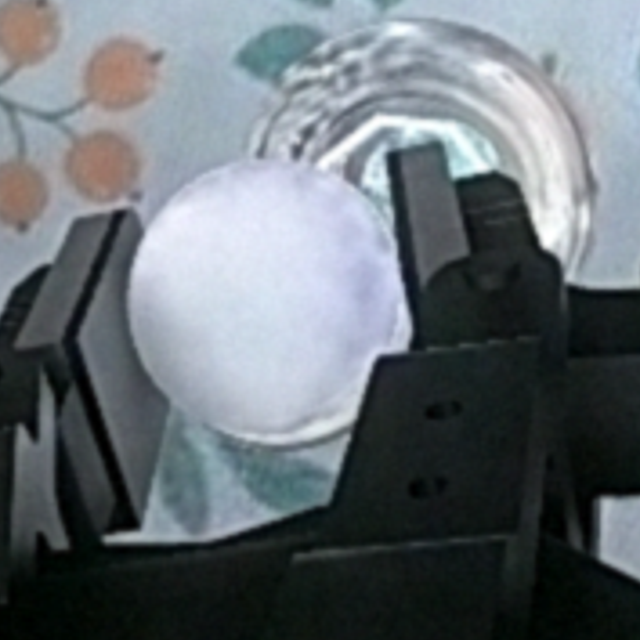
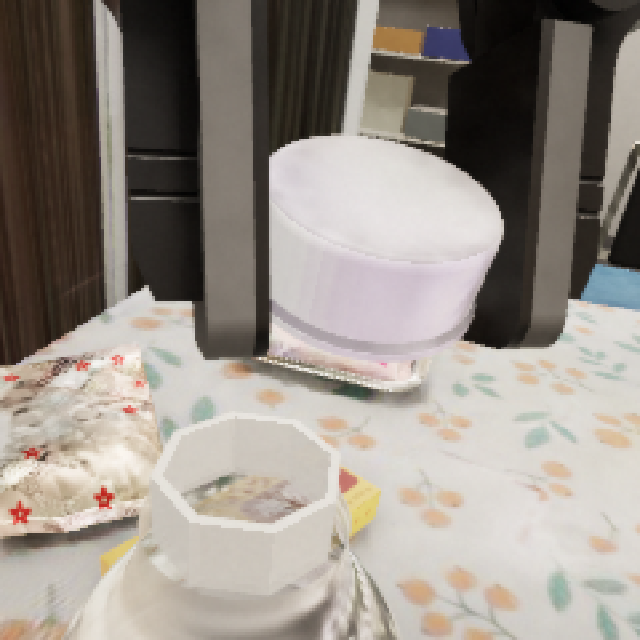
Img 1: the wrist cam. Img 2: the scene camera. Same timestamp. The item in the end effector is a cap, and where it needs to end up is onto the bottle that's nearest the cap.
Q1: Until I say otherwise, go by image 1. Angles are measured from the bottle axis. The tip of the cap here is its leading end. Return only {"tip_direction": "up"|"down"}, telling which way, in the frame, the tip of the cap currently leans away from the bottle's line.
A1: {"tip_direction": "down"}
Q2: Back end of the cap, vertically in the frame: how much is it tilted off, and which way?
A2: 15.4°, up
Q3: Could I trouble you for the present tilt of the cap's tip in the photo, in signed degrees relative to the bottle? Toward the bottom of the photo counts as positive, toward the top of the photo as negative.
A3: +15.4°
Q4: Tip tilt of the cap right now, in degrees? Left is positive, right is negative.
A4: -3.0°
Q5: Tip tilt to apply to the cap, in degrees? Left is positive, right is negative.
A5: +3.0°
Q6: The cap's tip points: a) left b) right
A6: b
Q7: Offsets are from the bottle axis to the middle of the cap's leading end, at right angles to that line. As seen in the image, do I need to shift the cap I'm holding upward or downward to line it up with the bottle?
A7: upward
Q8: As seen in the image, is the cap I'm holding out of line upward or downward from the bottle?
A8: downward
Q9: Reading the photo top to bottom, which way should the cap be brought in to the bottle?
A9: Toward the top
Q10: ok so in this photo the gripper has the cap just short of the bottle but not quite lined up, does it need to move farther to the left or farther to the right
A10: farther to the right
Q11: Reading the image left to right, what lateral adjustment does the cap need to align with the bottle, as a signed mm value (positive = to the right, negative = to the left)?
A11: +13 mm
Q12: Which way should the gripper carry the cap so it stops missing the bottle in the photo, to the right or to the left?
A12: It should carry it to the right.
